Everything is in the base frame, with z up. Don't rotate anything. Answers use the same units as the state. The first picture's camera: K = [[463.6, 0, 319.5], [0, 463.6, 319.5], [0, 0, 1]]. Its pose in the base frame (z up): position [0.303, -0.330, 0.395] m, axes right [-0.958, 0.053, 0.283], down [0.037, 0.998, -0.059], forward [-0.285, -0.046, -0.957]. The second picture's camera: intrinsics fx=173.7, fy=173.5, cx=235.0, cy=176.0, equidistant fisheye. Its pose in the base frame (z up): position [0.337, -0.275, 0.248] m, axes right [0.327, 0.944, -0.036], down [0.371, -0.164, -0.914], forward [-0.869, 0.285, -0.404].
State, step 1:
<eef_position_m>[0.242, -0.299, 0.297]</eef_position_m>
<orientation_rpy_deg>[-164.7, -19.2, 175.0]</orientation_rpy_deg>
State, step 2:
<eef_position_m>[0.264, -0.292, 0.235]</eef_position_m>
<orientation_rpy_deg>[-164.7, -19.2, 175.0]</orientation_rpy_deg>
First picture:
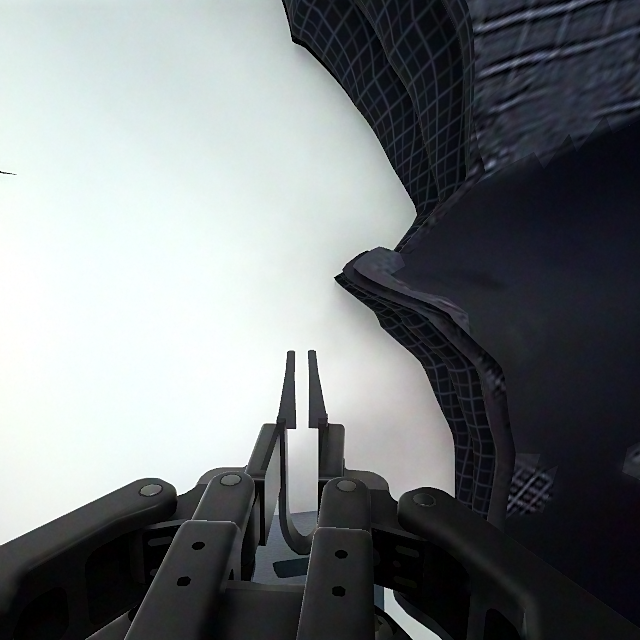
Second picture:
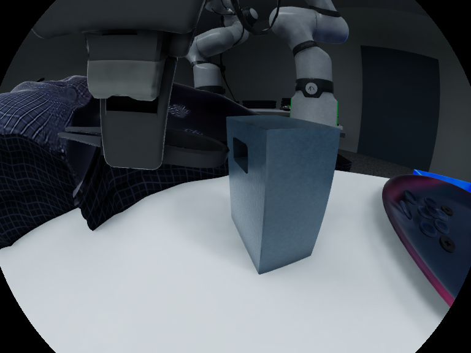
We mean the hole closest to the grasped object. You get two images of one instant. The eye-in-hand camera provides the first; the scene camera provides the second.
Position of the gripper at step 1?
[0.242, -0.299, 0.297]
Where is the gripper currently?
[0.264, -0.292, 0.235]
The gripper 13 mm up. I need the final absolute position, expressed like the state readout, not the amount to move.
[0.264, -0.292, 0.248]
